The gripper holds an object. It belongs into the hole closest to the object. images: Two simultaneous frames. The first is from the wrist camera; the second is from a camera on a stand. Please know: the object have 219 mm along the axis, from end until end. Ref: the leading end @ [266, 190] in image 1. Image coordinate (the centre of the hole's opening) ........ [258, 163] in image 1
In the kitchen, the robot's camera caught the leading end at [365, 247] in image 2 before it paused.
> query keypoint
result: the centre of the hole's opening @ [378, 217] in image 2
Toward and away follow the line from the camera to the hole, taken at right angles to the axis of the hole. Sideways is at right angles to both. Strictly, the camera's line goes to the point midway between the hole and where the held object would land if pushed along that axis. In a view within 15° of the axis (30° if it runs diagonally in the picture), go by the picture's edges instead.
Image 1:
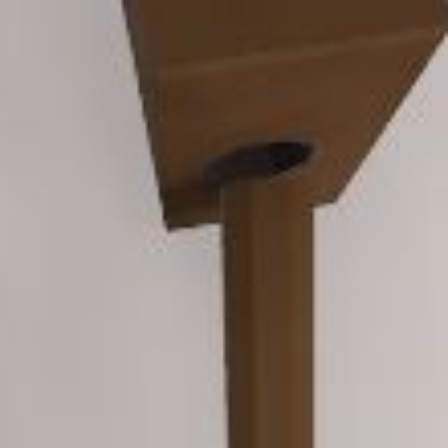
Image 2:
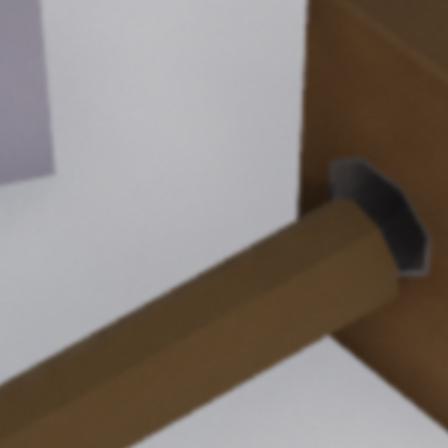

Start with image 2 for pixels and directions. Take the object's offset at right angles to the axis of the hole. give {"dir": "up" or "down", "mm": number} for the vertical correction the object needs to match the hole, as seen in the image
{"dir": "up", "mm": 1.2}
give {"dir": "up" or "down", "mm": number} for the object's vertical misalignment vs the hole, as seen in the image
{"dir": "down", "mm": 1.2}
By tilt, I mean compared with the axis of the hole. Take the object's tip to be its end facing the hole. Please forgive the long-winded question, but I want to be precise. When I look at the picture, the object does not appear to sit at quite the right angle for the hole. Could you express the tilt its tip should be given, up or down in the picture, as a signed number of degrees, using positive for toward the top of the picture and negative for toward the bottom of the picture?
+7°
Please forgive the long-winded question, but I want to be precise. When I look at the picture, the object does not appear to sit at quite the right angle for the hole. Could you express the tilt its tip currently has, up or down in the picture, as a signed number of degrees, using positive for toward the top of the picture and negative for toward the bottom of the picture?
-7°
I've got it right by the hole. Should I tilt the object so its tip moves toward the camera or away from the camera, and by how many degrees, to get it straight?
Tip away from the camera, 6°
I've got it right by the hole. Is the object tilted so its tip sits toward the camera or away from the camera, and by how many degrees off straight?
Tip toward the camera, 6°
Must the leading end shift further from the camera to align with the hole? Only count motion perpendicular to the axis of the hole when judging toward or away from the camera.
no
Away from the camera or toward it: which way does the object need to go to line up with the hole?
toward
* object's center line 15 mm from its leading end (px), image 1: [268, 359]
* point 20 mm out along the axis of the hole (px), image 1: [295, 388]
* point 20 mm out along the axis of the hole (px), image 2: [194, 357]
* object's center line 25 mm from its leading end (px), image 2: [100, 396]
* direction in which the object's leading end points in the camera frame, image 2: [0.85, -0.45, 0.26]
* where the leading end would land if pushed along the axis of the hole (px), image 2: [382, 234]
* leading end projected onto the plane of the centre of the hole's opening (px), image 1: [262, 167]
